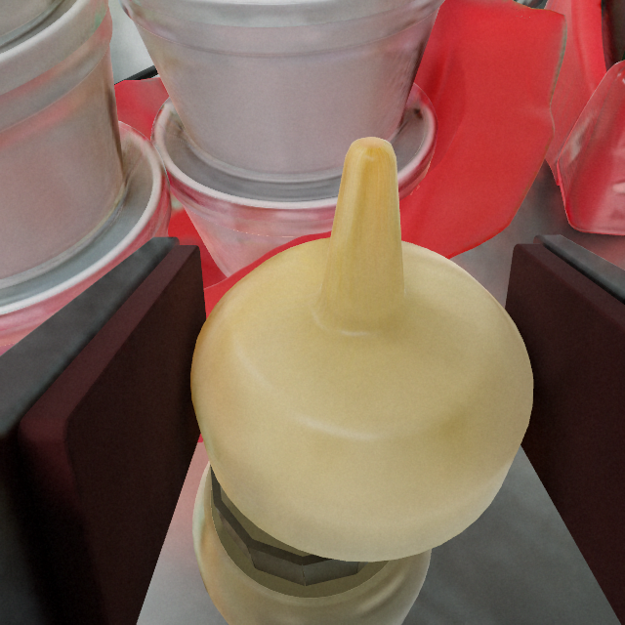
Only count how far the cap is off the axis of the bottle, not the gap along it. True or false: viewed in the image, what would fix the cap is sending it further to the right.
False
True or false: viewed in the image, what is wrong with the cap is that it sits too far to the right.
True
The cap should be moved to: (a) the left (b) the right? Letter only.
a
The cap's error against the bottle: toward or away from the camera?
Toward
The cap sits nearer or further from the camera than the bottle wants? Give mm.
Nearer, 4 mm.
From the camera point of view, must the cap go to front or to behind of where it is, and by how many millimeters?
To behind, 4 mm
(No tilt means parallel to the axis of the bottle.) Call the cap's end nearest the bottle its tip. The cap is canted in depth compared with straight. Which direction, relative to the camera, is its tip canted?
Toward the camera
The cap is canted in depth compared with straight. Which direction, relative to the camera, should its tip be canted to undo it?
Away from the camera
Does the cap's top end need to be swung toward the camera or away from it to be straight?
The top end needs to be swung toward the camera.
